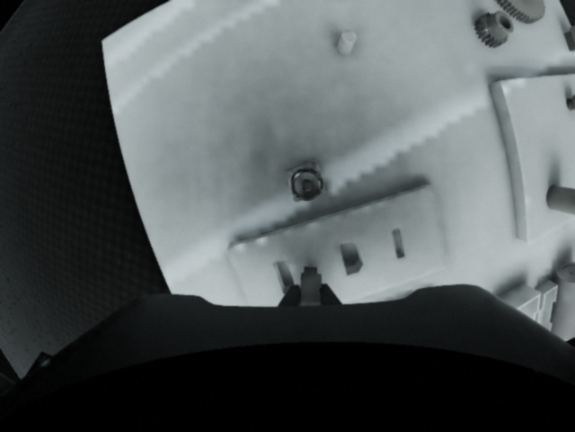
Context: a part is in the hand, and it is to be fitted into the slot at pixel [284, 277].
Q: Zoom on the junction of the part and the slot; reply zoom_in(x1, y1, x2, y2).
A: zoom_in(250, 200, 380, 330)
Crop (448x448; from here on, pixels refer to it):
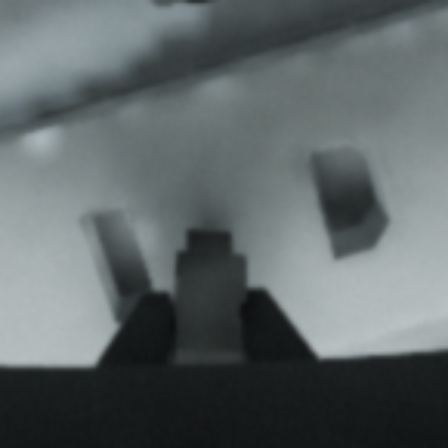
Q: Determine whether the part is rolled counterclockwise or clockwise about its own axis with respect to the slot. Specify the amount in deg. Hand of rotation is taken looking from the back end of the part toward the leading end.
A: clockwise, 21 deg
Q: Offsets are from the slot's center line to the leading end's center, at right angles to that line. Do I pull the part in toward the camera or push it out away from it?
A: Pull it in toward the camera, 2 mm.
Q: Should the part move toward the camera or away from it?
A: toward
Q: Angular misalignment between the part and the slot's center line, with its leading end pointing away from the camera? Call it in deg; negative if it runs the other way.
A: -7
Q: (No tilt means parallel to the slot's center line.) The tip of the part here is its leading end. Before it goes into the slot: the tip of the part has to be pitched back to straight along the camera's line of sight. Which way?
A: Away from the lens
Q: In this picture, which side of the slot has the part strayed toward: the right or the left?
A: It has strayed toward the right.
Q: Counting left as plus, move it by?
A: 13 mm
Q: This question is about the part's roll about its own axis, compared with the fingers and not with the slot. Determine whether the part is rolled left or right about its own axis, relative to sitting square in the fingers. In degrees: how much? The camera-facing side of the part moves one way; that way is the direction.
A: right, 6 deg
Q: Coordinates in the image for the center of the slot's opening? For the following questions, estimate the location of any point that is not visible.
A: (120, 265)
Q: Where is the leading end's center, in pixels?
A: (203, 282)
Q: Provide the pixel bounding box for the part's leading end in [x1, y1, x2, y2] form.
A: [177, 229, 231, 331]
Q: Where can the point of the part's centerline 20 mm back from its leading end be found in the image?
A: (206, 356)
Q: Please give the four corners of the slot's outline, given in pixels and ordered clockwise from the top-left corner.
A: (77, 215), (124, 202), (161, 312), (116, 324)
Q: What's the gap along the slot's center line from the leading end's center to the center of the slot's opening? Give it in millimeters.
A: 2 mm
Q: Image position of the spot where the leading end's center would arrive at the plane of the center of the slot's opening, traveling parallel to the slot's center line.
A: (203, 278)
